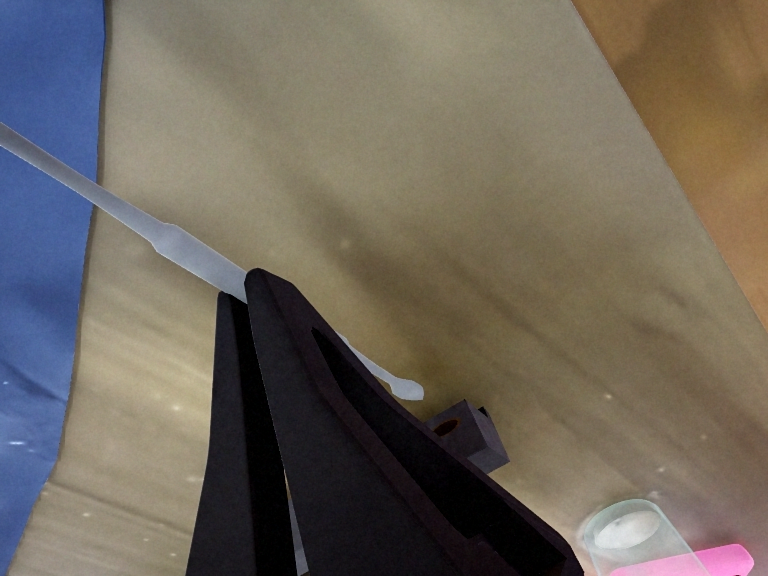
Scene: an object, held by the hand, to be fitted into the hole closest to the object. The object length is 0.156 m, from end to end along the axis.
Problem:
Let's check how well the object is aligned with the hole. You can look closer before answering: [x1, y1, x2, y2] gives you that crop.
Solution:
[380, 350, 480, 450]
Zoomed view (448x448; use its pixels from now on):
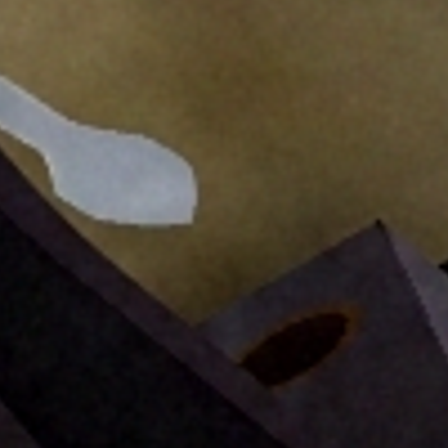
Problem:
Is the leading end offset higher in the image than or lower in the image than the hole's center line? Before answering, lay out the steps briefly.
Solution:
Leading end at [189, 220], hole at [289, 352]
Gap along the axis ≈ 7.7 mm
Pushed straight in, it lands at [231, 250]
Its miss has a component of 109.5 px up in the image
Scale that way ≈ 14.06 px/mm
Offset = 109.5 / 14.06 = 7.8 mm
Answer: Higher
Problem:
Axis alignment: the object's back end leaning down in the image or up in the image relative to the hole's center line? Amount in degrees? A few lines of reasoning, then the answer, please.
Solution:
Leading end at [189, 220]
20 mm back along its center line: [62, 139]
If it were straight, that would be at [63, 134]
The difference has a component of 5.0 px down in the image
At about 15.22 px/mm, that's 5.0 / 15.22 = 0.3 mm
Its back end leans asin(0.3 / 20) = 1° that way, so its leading end points up in the image
Answer: Down, 1°
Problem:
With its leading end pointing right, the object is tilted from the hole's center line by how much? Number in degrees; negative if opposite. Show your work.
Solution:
Leading end at [189, 220]
20 mm back along its center line: [62, 139]
If it were straight, that would be at [63, 134]
The difference has a component of 0.9 px left
At about 14.54 px/mm, that's 0.9 / 14.54 = 0.1 mm
Its back end leans asin(0.1 / 20) = 0° that way
Answer: 0
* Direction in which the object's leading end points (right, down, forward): [0.45, 0.41, 0.80]
